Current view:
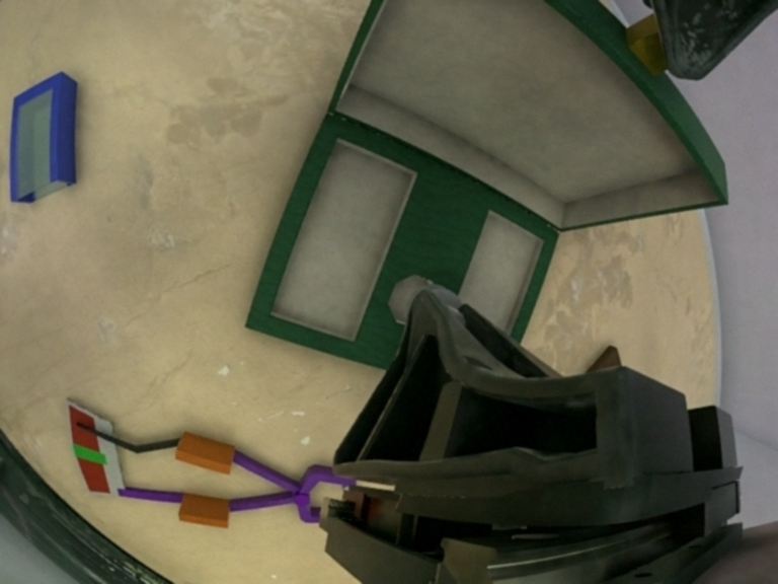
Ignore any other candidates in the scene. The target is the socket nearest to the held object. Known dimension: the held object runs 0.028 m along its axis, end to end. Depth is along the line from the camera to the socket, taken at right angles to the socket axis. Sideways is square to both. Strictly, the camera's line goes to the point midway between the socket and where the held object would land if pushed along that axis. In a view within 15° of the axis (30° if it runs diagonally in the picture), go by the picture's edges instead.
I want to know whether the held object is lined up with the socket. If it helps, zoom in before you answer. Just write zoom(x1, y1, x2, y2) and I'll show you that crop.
zoom(350, 240, 480, 370)
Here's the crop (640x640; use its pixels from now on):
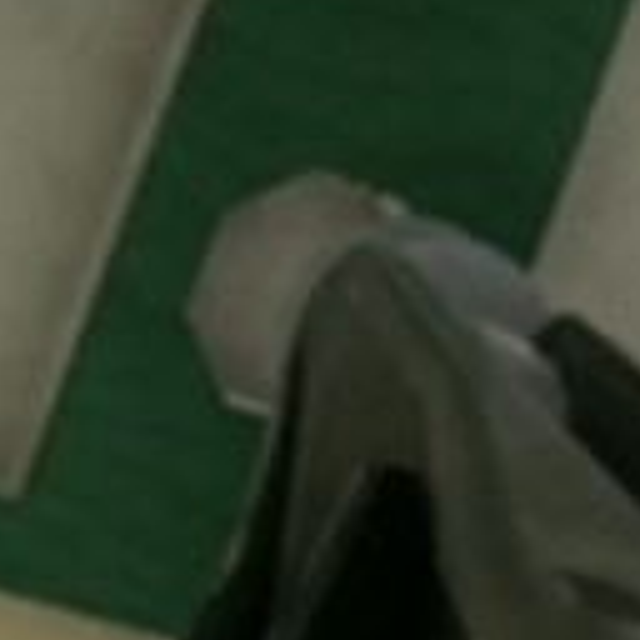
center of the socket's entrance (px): (318, 303)
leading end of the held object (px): (392, 343)
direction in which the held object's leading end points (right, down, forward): [-0.20, -0.22, 0.96]
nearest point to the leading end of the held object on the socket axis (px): (422, 360)
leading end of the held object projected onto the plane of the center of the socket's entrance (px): (291, 288)
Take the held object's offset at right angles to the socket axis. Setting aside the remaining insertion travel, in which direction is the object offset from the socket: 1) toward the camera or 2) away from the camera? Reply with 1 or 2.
1
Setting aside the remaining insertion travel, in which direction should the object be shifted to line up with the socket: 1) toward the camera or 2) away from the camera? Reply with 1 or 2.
2
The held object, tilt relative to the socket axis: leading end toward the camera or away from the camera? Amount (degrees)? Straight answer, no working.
away, 2 deg
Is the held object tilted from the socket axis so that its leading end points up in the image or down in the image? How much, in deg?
up, 5 deg
